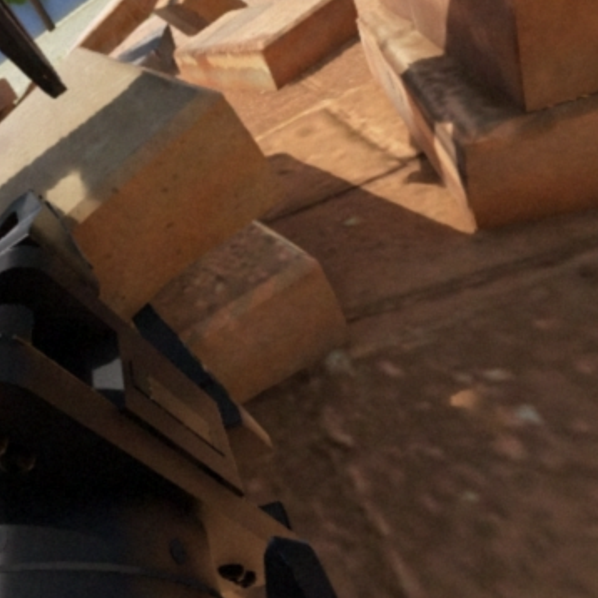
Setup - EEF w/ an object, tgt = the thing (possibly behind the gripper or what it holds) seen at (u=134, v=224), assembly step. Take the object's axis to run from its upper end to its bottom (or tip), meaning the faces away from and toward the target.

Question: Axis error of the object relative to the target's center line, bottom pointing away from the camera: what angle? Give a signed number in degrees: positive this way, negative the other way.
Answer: 5.3
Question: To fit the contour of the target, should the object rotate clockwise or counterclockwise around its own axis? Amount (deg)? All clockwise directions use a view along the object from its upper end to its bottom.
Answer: counterclockwise, 0.8°
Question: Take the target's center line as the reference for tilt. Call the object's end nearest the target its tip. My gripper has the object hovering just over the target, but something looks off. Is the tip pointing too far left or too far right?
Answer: Too far right.
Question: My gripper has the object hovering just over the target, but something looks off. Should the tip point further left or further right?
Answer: Further left.
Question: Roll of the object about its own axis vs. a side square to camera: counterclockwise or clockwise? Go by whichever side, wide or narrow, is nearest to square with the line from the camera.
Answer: clockwise
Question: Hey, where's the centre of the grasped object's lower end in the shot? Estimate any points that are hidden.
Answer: [107, 182]
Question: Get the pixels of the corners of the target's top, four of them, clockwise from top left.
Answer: [56, 210], [147, 147], [309, 257], [109, 382]
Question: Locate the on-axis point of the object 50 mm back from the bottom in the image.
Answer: [50, 121]
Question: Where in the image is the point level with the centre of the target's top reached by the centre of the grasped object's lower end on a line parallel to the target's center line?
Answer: [135, 223]
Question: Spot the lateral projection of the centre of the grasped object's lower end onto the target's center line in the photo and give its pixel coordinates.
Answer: [107, 183]
